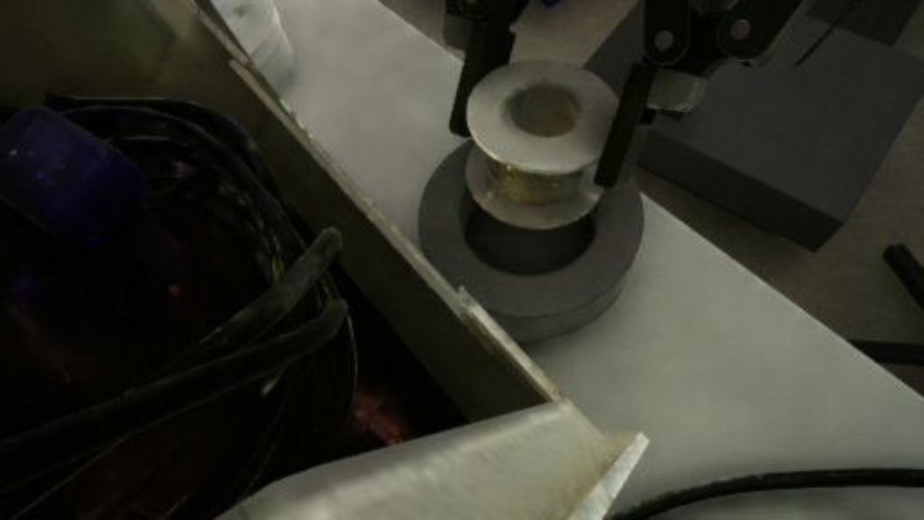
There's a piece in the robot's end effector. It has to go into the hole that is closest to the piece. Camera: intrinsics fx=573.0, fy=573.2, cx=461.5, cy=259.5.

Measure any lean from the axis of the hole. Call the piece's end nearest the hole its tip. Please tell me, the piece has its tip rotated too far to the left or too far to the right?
Too far to the left.

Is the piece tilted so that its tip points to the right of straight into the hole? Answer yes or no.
no

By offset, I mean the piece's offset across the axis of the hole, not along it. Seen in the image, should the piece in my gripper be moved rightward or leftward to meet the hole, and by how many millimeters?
Leftward, 2.8 mm

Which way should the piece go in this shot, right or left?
It should go left.

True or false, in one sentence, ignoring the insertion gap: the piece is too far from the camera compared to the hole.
True, it is too far from the camera.

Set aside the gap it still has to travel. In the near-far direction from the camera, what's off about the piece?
It's too far from the camera.

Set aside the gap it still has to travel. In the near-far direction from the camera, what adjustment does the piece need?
Move it nearer the camera.

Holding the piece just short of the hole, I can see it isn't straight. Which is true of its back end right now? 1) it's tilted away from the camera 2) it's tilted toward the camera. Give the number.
1
